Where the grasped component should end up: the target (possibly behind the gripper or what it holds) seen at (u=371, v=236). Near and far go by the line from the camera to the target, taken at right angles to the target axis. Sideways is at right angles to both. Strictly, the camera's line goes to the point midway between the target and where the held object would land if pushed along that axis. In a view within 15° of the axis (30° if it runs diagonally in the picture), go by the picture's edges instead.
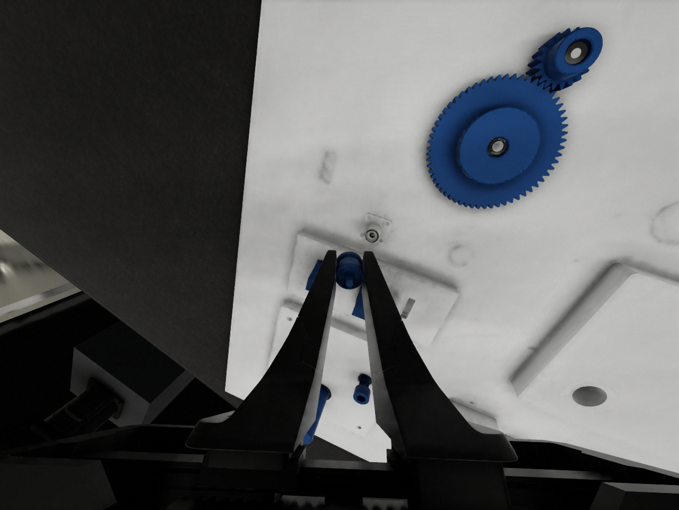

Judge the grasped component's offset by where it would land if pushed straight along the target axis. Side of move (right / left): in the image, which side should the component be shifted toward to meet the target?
Right

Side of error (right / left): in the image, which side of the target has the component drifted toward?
Left

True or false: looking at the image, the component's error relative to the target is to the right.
False

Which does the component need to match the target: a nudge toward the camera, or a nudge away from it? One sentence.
It needs a nudge toward the camera.

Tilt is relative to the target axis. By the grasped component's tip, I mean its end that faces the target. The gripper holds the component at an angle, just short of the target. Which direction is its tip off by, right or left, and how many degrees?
Left, 12 degrees

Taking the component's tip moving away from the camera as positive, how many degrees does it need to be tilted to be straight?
-8°

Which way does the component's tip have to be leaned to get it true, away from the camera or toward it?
Toward

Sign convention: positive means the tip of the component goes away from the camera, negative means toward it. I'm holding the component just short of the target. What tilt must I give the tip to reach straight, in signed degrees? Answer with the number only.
-8
